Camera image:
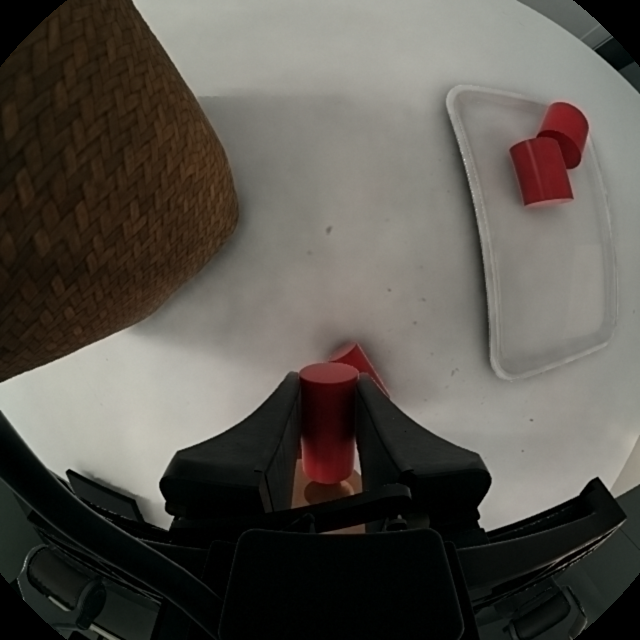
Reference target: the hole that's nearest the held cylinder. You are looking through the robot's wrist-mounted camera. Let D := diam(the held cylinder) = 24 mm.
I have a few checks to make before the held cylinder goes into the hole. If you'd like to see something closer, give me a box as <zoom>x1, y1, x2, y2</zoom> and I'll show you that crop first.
<zoom>230, 340, 470, 580</zoom>
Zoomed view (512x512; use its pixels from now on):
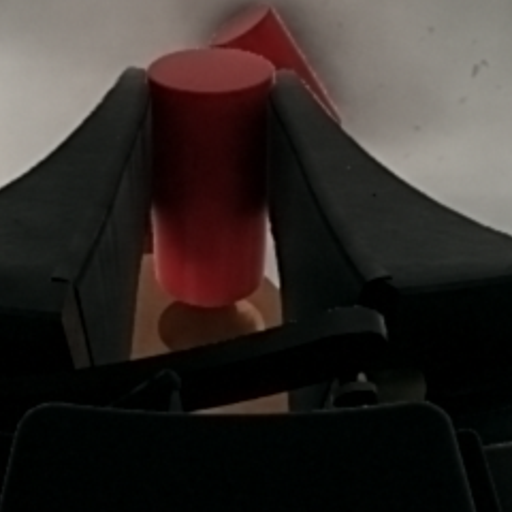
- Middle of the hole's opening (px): (210, 325)
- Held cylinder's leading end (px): (210, 271)
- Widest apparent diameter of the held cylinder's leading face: 110 px
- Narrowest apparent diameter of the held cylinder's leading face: 68 px
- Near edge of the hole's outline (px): (210, 362)
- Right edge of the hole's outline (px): (264, 324)
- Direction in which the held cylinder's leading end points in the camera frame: [0.01, 0.98, 0.18]
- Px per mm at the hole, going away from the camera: 2.7
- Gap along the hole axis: 22.3 mm
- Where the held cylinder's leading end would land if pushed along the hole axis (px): (209, 339)
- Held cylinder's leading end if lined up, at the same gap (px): (211, 258)
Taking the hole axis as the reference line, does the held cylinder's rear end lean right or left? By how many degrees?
0°
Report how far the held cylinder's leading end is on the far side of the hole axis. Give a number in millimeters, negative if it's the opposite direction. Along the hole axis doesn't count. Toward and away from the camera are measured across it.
-5.0
